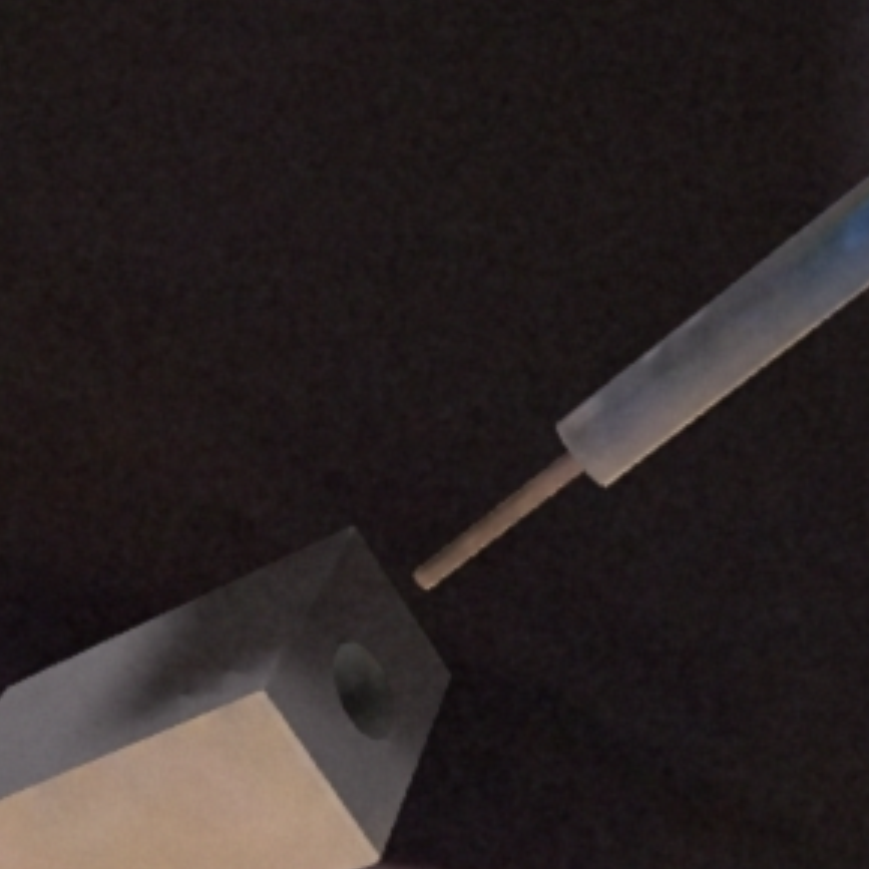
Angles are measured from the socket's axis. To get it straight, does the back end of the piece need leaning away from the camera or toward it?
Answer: Toward the camera
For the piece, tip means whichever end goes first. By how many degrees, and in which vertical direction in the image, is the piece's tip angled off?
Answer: 14° down
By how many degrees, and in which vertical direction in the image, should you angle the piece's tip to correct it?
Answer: 14° up
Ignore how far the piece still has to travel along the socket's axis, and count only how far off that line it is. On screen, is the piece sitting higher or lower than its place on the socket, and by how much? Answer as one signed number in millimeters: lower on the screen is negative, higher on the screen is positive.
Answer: +5.9 mm
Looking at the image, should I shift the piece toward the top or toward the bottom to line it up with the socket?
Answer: Shift it toward the bottom of the image.
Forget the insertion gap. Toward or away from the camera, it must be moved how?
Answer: Away from the camera
